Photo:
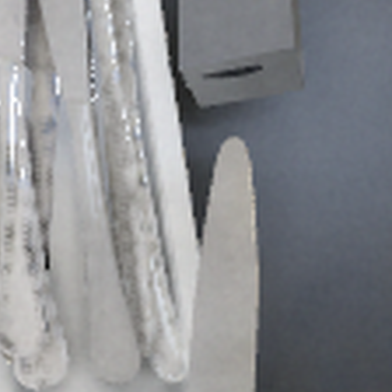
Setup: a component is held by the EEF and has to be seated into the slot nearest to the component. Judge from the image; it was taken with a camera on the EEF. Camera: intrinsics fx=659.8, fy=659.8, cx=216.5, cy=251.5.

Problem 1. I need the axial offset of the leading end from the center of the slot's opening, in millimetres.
19 mm
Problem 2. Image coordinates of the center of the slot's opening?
(232, 73)
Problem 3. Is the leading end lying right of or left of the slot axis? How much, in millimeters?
0 mm
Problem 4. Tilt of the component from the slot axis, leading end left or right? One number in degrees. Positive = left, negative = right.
-3.2
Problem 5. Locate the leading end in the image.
(233, 138)
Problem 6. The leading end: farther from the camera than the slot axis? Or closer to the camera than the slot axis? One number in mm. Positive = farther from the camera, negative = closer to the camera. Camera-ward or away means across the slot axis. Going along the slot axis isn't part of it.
6
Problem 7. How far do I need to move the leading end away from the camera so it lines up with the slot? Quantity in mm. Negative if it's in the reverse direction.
-6
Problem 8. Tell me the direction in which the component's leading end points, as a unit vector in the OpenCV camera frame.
[0.04, -0.93, 0.37]
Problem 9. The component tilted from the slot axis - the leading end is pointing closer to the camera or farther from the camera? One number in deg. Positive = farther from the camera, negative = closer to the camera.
0.4
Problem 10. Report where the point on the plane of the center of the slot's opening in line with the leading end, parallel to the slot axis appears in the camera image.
(231, 84)
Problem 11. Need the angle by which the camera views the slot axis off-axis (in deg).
53.3°
